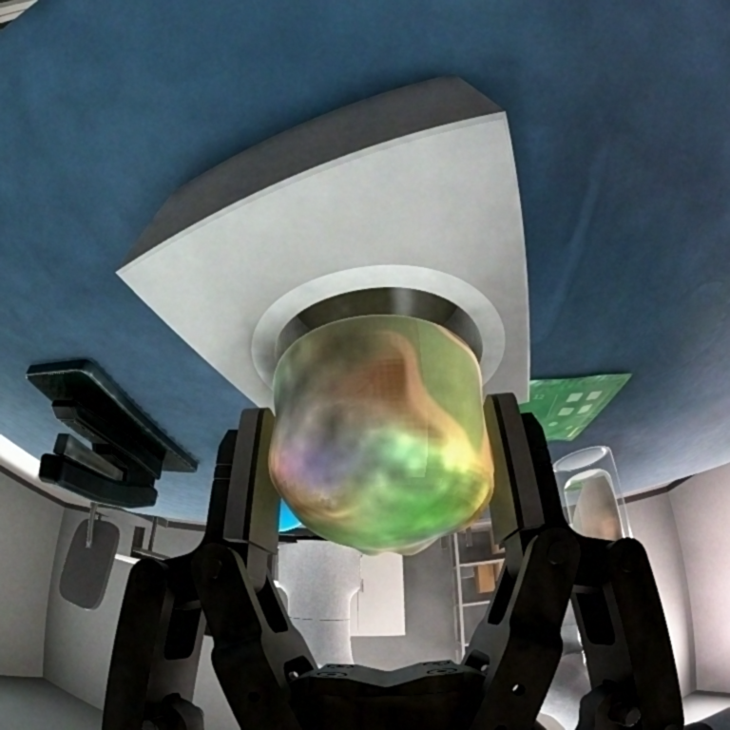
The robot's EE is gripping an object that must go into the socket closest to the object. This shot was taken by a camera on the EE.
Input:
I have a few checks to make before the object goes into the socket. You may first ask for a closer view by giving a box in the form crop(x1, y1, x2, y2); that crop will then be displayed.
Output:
crop(200, 200, 620, 620)
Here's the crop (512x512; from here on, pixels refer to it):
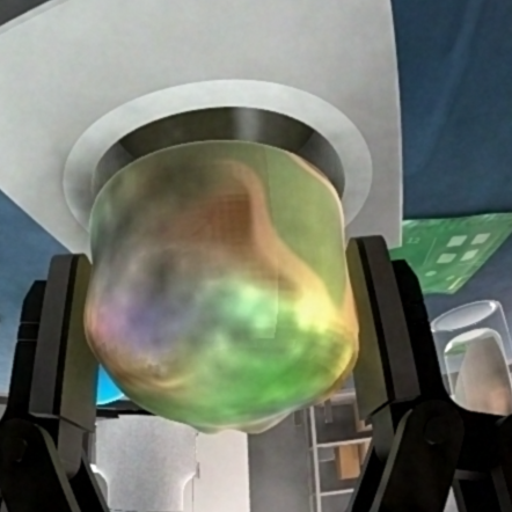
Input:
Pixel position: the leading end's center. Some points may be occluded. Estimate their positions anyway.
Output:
(215, 219)
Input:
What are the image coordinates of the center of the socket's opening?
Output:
(218, 200)
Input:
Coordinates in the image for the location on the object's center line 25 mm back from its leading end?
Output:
(219, 311)
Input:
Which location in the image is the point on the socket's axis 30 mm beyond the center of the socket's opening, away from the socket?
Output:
(222, 314)
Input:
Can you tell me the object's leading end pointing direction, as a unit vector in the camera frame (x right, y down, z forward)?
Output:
[-0.02, -0.79, 0.61]
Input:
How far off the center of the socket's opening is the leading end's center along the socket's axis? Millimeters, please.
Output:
2.6 mm
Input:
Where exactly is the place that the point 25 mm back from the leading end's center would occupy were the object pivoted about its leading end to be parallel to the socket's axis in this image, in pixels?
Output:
(218, 312)
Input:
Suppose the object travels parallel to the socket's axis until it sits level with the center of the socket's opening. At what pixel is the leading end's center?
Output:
(215, 211)
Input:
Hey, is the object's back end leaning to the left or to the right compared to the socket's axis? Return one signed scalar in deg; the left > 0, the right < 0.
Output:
0
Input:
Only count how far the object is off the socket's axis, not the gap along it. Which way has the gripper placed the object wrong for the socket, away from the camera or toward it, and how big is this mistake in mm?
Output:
Away from the camera, 4.5 mm.
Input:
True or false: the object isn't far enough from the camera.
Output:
False
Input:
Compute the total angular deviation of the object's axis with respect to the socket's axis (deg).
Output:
1°
